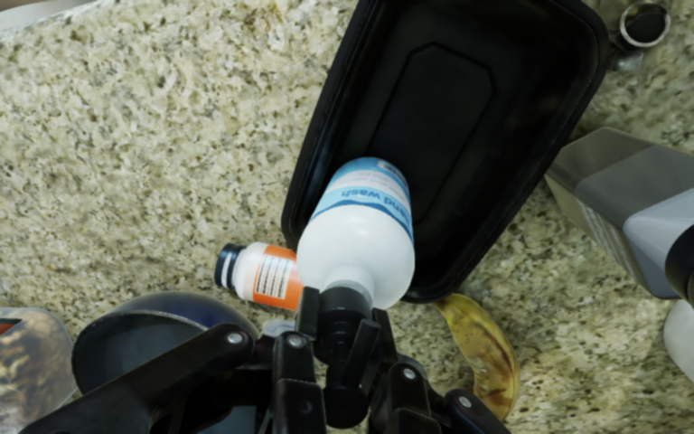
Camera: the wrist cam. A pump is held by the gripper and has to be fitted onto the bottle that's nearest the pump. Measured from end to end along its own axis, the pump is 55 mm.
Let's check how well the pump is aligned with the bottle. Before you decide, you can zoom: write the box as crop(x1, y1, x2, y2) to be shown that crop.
crop(210, 194, 450, 434)
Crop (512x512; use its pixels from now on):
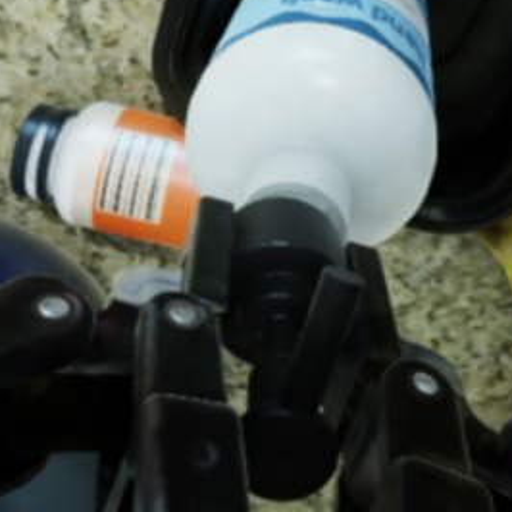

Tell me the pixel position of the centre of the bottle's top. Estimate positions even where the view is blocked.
(292, 228)

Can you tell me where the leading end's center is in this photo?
(278, 255)

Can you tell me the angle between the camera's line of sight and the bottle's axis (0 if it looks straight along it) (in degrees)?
37°

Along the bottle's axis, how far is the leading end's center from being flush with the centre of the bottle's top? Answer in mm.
9 mm

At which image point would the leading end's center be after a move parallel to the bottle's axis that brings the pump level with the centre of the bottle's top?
(284, 229)

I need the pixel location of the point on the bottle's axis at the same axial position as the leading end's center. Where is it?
(286, 254)

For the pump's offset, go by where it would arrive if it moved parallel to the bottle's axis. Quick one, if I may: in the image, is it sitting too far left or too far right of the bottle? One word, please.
left

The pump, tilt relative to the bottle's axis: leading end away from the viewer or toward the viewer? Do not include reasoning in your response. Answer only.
away

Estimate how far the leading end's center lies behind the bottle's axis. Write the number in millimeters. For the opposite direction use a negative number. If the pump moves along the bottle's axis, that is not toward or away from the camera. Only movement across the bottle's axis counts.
1

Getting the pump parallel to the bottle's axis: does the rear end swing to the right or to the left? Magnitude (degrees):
left, 7°

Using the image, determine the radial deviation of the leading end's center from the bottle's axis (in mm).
2 mm
